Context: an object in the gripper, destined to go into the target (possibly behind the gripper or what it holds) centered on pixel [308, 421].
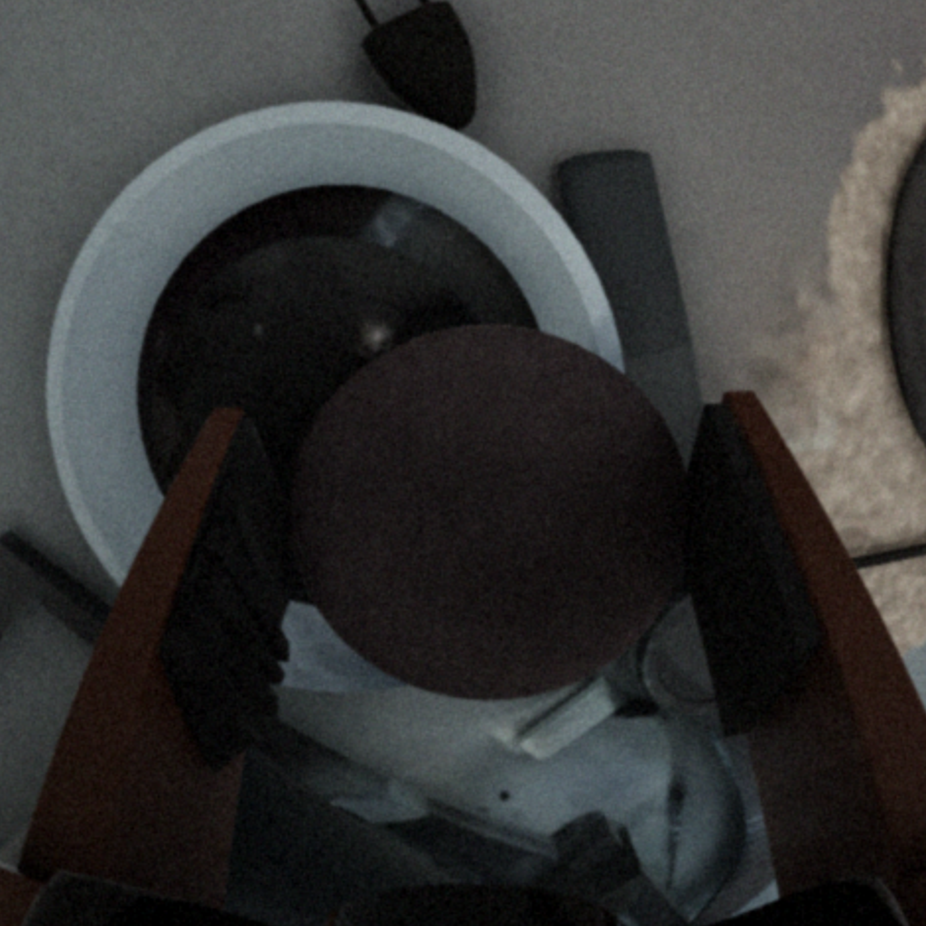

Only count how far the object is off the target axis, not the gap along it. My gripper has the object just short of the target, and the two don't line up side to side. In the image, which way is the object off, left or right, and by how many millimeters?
Right, 30 mm

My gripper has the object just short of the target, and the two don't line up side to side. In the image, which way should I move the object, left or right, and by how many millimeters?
Left, 30 mm

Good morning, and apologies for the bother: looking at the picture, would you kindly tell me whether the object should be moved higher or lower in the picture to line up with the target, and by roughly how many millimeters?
Higher, by 12 mm

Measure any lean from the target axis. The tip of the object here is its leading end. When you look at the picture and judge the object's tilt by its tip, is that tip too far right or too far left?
The tip is too far right.

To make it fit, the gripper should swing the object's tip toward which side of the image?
Left
